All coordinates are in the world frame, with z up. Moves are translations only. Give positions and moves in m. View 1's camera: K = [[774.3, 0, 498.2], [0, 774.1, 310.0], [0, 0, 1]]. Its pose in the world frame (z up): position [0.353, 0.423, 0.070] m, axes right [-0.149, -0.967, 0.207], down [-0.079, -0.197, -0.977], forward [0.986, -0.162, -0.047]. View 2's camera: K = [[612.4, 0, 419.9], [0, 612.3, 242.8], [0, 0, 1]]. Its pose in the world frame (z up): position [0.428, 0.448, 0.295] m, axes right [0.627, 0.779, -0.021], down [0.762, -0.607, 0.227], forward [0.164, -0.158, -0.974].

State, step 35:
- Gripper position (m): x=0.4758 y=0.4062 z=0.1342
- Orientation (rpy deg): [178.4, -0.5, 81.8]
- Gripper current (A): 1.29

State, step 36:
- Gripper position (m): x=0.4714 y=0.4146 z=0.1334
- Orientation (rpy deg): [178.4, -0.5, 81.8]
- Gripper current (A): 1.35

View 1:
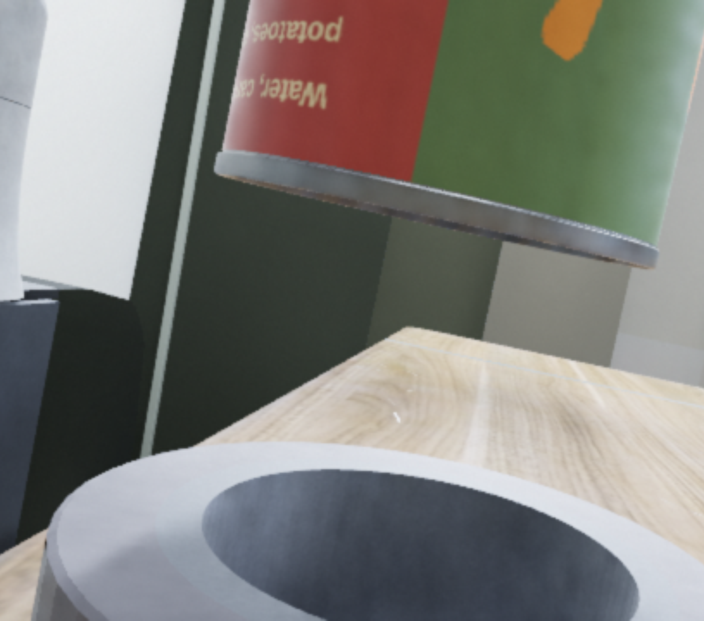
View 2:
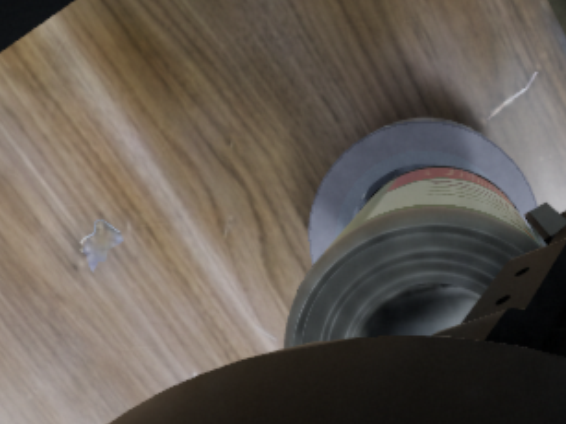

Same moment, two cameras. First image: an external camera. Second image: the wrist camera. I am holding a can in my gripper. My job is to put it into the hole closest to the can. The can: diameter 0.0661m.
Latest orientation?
[178.4, -0.5, 81.8]
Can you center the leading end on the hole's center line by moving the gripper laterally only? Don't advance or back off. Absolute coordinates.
x=0.4716 y=0.4066 z=0.1334
